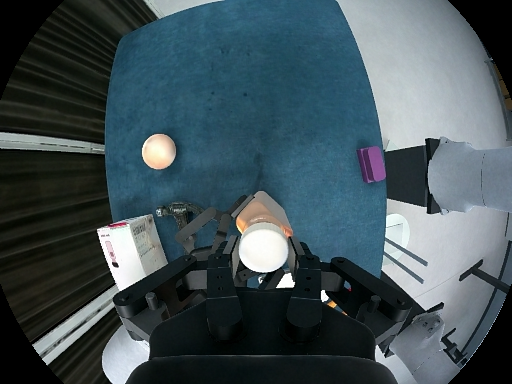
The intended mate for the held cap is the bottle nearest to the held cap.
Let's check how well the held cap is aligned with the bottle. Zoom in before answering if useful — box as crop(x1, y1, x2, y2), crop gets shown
crop(220, 200, 320, 300)
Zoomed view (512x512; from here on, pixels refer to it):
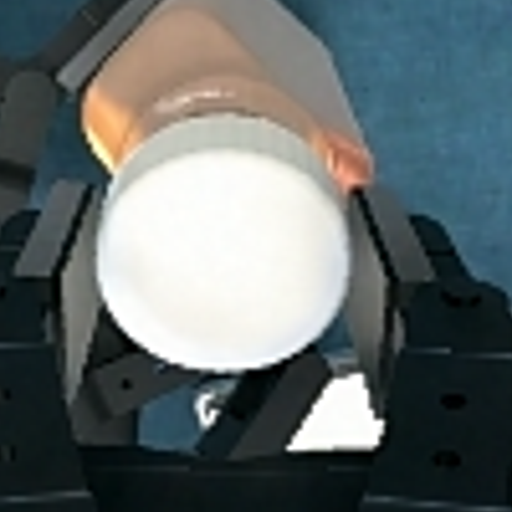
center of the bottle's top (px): [224, 202]
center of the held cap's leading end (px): [224, 224]
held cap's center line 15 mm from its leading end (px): [223, 271]
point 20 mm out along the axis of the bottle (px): [220, 244]

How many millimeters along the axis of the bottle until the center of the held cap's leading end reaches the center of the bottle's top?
Unclear at this size: about 6 to 24 mm. A closer look would help.
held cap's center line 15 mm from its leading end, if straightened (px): [221, 259]
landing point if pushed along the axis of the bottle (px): [226, 203]
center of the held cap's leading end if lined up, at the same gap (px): [222, 223]

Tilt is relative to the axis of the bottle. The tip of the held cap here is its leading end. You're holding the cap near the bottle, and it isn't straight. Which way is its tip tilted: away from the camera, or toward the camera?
toward

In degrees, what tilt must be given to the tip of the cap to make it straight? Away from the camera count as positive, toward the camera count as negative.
+8°
